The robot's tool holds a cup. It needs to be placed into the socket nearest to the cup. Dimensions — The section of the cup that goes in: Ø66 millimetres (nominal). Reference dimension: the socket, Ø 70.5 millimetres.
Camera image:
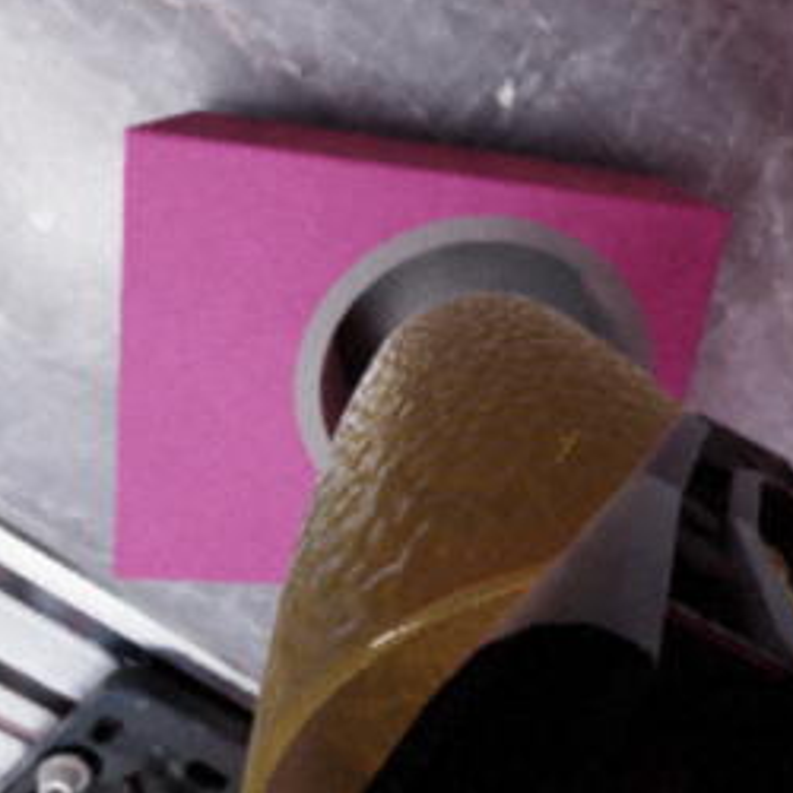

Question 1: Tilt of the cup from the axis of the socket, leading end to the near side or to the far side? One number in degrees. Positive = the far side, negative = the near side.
-5
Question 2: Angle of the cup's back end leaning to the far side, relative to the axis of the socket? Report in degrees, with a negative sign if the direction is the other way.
5
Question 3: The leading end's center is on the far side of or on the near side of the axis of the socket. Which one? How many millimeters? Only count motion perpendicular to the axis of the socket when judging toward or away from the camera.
1.4 mm to the near side
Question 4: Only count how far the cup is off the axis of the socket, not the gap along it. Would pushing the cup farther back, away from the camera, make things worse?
No
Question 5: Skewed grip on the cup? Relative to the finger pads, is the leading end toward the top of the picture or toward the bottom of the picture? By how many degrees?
0°
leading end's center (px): [480, 392]
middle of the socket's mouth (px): [479, 391]
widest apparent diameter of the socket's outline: 313 px
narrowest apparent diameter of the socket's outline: 279 px
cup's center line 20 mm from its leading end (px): [495, 451]
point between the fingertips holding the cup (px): [585, 677]
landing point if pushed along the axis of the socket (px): [479, 385]
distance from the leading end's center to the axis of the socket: 1.4 mm
